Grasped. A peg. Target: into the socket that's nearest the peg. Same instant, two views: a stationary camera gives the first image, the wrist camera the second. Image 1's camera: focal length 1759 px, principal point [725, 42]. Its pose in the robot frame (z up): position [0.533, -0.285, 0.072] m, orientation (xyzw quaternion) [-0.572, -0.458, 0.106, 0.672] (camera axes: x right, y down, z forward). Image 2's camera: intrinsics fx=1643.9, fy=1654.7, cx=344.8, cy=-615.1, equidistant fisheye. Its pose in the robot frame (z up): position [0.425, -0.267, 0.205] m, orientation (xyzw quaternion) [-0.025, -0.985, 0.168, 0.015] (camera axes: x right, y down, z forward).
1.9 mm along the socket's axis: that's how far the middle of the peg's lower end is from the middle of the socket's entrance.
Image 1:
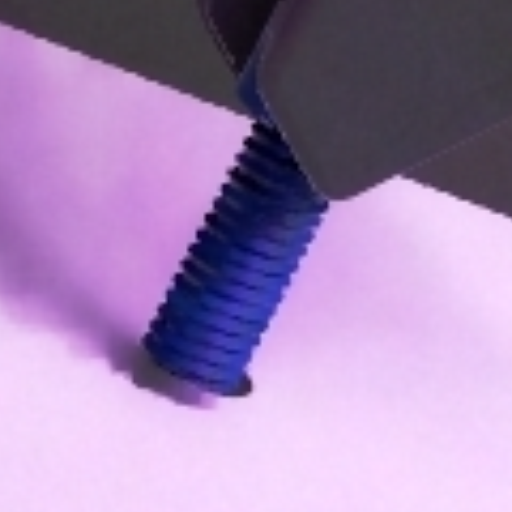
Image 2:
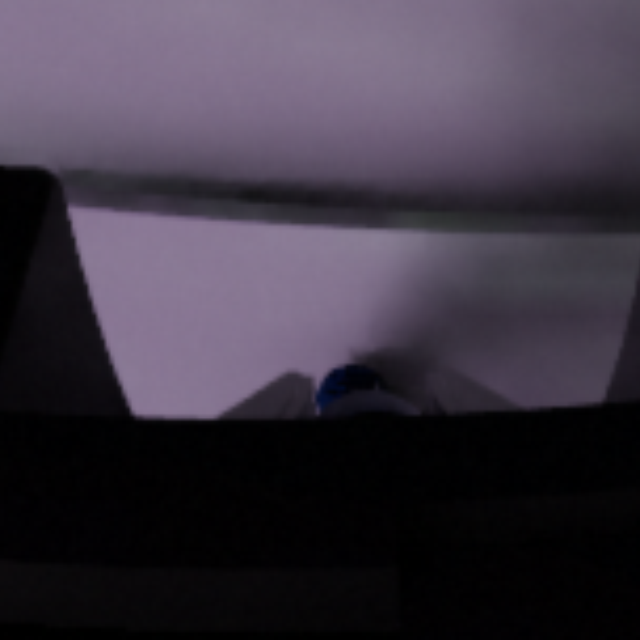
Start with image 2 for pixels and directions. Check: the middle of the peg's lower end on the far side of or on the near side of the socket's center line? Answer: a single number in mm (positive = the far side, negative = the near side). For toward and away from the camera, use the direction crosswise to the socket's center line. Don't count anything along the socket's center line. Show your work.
Image 2: leading end at [352, 396], socket at [399, 421]
Image 1: leading end at [188, 365], socket at [199, 363]
Let g be the gap along the axis, d the offset away from image 2's camera, and s the offset to the right in image 2
s ≈ -4.7 mm
In image 2 it looks -3.8 mm out along the axis: 0.29 g + 0.96 d + 0.04 s = -3.8
In image 1 it looks -0.5 mm out along the axis: 0.93 g + 0.22 d + 0.29 s = -0.5
Solving: g = 2.0 mm, d = -4.4 mm
Answer: -4.4
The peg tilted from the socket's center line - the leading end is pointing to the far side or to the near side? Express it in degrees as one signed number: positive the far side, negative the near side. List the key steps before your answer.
Leading end at [352, 396]
10 mm back along its center line: [359, 420]
If it were straight, that would be at [354, 421]
The difference has a component of 0.1 px to the far side
At about 8.8 px/mm, that's 0.1 / 8.8 = 0.0 mm
Its rear end leans asin(0.0 / 10) = 0° that way
Answer: 0
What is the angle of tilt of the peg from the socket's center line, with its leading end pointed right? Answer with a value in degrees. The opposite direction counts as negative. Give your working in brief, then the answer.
Leading end at [352, 396]
10 mm back along its center line: [359, 420]
If it were straight, that would be at [354, 421]
The difference has a component of 5.1 px right
At about 9.73 px/mm, that's 5.1 / 9.73 = 0.5 mm
Its rear end leans asin(0.5 / 10) = 3° that way, so its leading end points left
Answer: -3
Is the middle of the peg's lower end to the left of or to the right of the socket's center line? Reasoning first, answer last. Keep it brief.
Leading end at [352, 396], socket at [399, 421]
Gap along the axis ≈ 1.9 mm
Pushed straight in, it lands at [351, 392]
Its miss has a component of 42.5 px left
Scale that way ≈ 9.1 px/mm
Offset = 42.5 / 9.1 = 4.7 mm
Answer: Left
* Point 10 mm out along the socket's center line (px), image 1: [260, 253]
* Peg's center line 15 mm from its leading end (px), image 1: [279, 187]
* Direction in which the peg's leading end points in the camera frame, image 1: [-0.46, 0.89, 0.04]
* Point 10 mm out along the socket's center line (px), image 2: [404, 447]
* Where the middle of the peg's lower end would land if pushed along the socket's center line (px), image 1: [176, 387]
